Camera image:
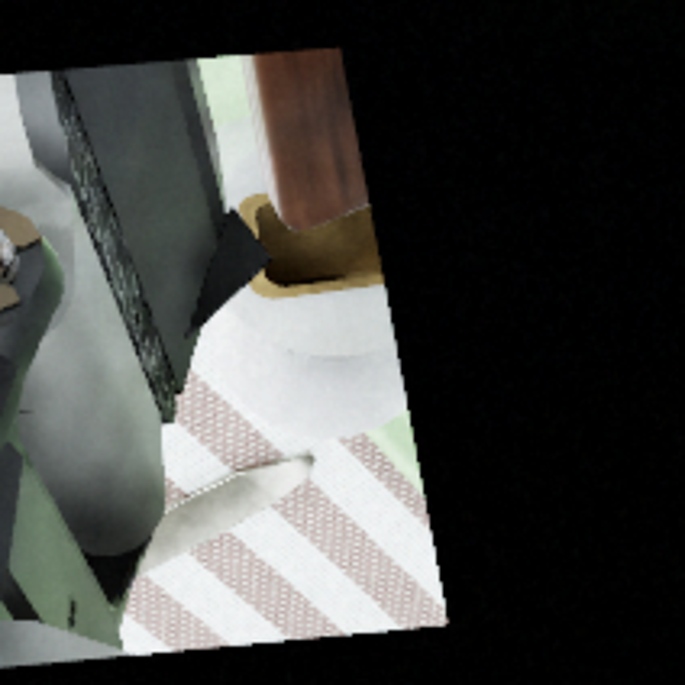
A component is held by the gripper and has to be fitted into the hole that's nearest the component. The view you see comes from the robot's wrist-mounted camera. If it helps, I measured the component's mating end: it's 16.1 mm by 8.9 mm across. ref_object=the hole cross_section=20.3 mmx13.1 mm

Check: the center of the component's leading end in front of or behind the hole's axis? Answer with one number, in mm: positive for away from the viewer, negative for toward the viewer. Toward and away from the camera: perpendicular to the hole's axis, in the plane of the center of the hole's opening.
2.8

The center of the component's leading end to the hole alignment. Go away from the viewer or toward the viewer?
Toward

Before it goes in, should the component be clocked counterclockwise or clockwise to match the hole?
clockwise

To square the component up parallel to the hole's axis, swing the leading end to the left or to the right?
Left

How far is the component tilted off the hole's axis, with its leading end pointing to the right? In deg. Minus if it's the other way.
6.0

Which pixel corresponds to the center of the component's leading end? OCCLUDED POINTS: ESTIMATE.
[329, 194]

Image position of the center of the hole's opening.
[331, 236]

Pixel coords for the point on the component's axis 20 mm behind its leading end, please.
[317, 123]

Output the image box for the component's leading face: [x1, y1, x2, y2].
[272, 150, 387, 238]

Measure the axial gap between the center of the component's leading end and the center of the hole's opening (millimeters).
7.5

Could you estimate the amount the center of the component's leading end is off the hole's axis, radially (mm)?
2.9
